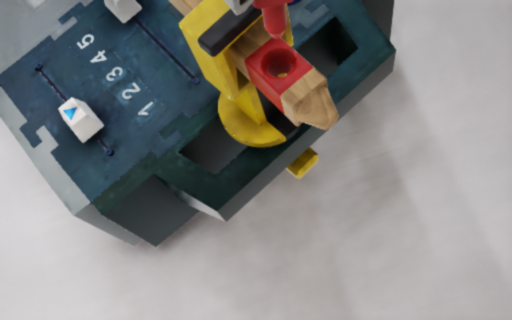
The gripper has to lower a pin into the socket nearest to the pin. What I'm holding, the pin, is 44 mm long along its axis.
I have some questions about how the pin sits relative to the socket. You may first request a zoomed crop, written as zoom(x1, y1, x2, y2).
zoom(200, 0, 350, 150)
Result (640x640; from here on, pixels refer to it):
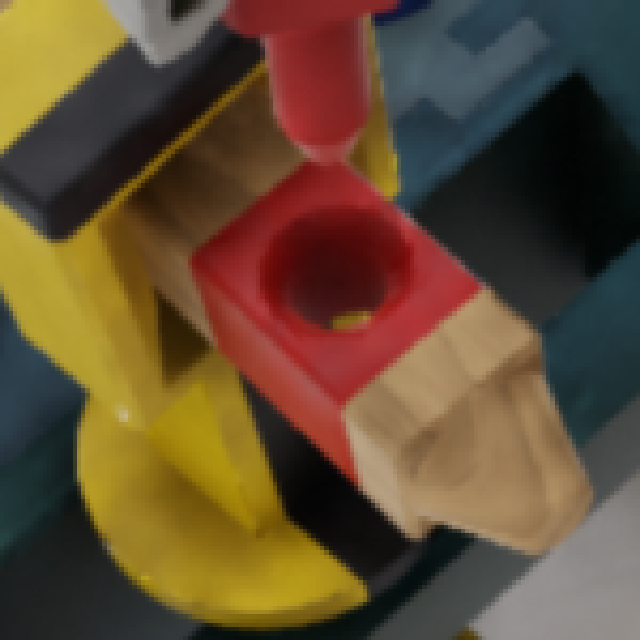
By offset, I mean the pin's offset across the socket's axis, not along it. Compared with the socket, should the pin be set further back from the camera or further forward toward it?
Further back
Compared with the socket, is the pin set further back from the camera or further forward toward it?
Further forward
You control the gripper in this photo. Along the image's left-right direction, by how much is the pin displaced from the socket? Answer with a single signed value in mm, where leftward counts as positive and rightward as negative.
-1.6 mm
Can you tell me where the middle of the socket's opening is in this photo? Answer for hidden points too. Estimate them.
(335, 270)
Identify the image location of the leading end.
(329, 149)
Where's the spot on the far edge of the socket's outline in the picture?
(322, 213)
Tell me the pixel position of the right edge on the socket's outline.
(403, 254)
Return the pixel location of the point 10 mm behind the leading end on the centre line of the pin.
(317, 59)
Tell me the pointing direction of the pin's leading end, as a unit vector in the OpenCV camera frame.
[0.12, 0.41, 0.90]
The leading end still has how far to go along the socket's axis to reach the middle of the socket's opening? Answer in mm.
19.9 mm
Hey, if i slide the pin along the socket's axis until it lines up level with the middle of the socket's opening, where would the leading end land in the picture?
(359, 293)
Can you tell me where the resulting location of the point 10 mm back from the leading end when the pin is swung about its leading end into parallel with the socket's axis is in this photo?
(311, 64)
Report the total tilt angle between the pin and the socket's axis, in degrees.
3.6
